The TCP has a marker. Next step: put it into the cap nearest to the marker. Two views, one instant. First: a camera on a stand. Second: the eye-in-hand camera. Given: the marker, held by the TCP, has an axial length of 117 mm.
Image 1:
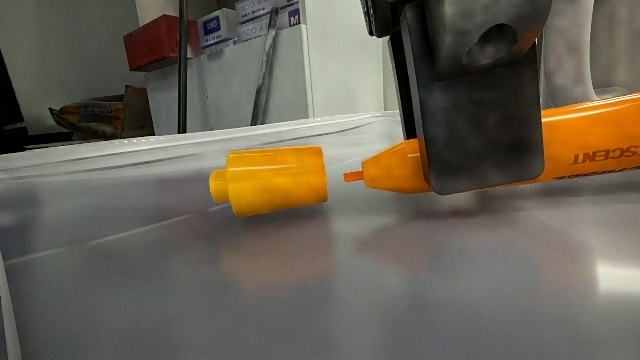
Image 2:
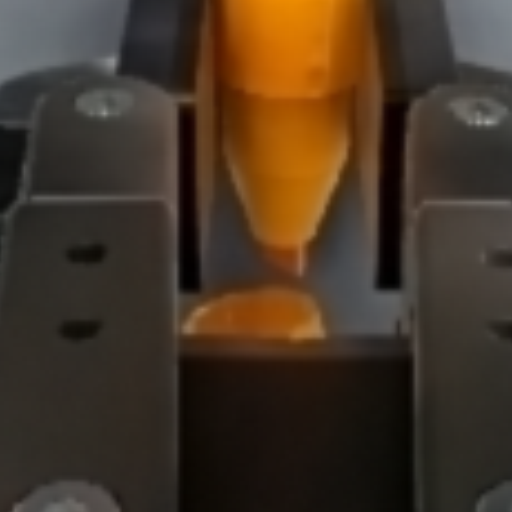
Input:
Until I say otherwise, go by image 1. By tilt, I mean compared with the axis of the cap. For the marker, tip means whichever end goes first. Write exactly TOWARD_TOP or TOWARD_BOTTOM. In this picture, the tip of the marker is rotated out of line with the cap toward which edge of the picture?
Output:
TOWARD_BOTTOM
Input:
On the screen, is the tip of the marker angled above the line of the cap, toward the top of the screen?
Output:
No
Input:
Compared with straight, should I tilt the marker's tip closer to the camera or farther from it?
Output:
Closer to the camera.
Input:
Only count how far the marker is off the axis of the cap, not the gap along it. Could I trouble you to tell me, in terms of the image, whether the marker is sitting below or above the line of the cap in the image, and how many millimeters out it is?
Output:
Below, 1.8 mm
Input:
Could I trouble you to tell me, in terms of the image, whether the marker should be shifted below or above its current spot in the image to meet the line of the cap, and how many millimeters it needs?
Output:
Above, 1.8 mm
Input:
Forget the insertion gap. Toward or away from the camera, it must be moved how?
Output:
Away from the camera
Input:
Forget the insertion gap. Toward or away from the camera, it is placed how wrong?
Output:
Too much toward the camera
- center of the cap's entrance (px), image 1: [323, 173]
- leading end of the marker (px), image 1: [344, 177]
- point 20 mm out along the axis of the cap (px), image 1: [393, 164]
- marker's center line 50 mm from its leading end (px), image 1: [551, 145]
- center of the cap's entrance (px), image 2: [250, 318]
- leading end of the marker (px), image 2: [287, 271]
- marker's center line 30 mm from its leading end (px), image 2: [294, 36]
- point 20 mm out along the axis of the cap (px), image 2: [218, 164]
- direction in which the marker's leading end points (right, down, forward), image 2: [-0.06, 0.89, 0.44]
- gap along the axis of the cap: 0.49 cm
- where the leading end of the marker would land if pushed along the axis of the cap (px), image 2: [294, 308]
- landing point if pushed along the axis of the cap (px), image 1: [325, 179]
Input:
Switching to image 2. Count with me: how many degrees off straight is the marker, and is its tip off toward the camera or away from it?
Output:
6 degrees, away from the camera.
